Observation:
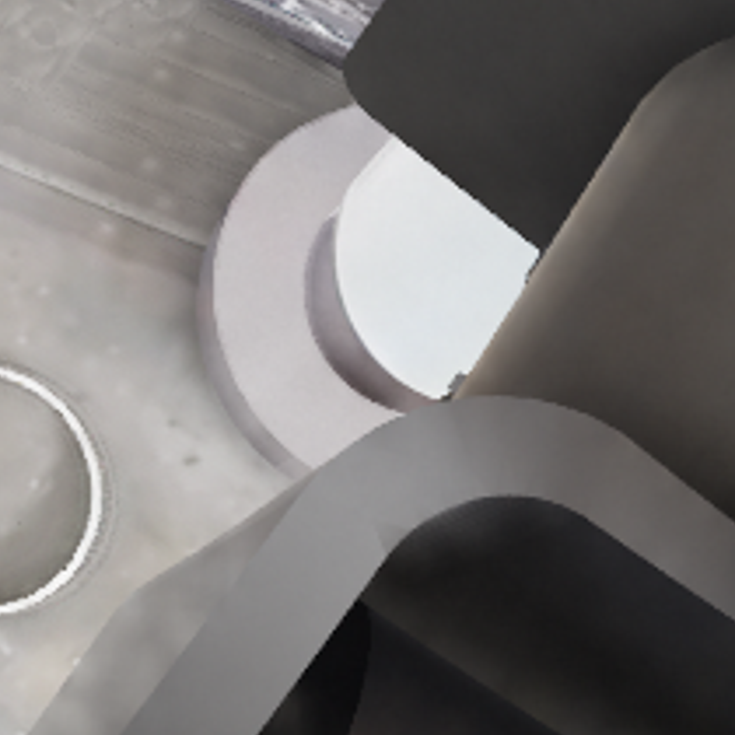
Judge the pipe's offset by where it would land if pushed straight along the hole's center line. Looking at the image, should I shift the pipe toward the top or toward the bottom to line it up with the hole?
Shift it toward the top of the image.
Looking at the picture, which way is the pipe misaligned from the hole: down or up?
Down
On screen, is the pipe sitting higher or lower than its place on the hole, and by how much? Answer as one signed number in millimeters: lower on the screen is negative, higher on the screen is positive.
-8.0 mm
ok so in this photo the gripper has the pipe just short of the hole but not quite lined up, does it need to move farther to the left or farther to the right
farther to the right
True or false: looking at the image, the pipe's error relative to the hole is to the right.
False
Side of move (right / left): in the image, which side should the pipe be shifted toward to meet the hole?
Right
